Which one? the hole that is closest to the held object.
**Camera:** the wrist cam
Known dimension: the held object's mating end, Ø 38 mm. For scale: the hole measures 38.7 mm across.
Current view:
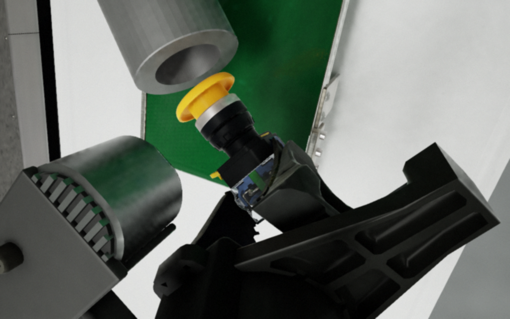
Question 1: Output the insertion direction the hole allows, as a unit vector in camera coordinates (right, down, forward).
[-0.44, -0.89, 0.14]

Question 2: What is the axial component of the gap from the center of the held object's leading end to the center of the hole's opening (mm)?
17

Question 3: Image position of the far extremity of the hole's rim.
(194, 78)

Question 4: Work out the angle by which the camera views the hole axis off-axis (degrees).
65

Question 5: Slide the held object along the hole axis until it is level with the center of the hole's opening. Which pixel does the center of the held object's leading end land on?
(188, 65)

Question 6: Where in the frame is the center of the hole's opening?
(188, 65)

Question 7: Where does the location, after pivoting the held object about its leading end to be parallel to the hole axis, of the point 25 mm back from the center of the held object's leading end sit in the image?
(220, 132)

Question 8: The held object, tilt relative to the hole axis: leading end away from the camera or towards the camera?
Towards

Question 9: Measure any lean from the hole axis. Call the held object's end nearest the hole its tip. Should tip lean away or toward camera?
away

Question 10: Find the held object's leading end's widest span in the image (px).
65

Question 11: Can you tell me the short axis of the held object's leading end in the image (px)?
19

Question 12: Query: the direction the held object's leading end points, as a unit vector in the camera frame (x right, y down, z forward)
[-0.62, -0.78, 0.07]

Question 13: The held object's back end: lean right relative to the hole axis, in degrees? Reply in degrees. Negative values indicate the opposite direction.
13

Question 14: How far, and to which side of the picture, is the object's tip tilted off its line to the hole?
13° to the left

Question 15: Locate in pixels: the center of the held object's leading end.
(201, 92)
